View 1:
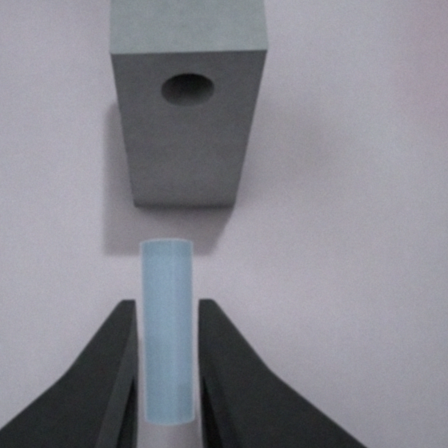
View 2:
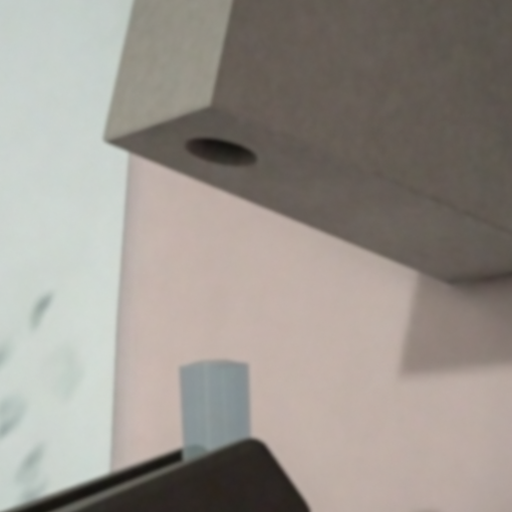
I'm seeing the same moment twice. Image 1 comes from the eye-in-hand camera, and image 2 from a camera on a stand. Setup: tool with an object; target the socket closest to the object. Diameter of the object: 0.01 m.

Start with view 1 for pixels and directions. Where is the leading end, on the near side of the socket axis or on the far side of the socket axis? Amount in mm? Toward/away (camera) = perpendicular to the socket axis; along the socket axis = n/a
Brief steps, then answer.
View 1: leading end at (166, 239), socket at (187, 90)
View 2: leading end at (213, 361), socket at (220, 152)
Let g be the gap along the axis, d the offset away from view 1's camera, and s the offset to the right in view 1
s ≈ -5.2 mm
In view 1 it looks 27.4 mm out along the axis: 0.81 g + 0.59 d + 0.02 s = 27.4
In view 2 it looks 5.2 mm across the axis (right is positive): 0.87 d + 0.49 s = 5.2
Solving: g = 27.5 mm, d = 8.9 mm
=> 8.9 mm to the far side
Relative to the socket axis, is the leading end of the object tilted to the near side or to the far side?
Near side
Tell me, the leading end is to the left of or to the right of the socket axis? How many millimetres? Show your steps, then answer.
Leading end at (166, 239), socket at (187, 90)
Gap along the axis ≈ 27.6 mm
Pushed straight in, it lands at (162, 117)
Its miss has a component of 26.0 px left
Scale that way ≈ 4.96 px/mm
Offset = 26.0 / 4.96 = 5.2 mm
=> 5.2 mm left
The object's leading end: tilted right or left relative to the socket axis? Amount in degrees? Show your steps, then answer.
Leading end at (166, 239)
30 mm back along its center line: (169, 399)
If it were straight, that would be at (170, 401)
The difference has a component of 2.7 px left
At about 5.58 px/mm, that's 2.7 / 5.58 = 0.5 mm
Its back end leans asin(0.5 / 30) = 1° that way, so its leading end points right
=> 1° right
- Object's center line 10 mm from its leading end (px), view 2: (216, 432)
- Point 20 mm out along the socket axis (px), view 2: (192, 286)
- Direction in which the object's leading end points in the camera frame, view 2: [-0.04, -0.99, 0.09]
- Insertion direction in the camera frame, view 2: [0.20, -0.95, 0.26]
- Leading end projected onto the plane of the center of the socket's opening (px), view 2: (251, 179)
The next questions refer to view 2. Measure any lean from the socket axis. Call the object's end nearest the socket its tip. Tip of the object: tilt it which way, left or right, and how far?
14° to the right
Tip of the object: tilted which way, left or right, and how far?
14° to the left
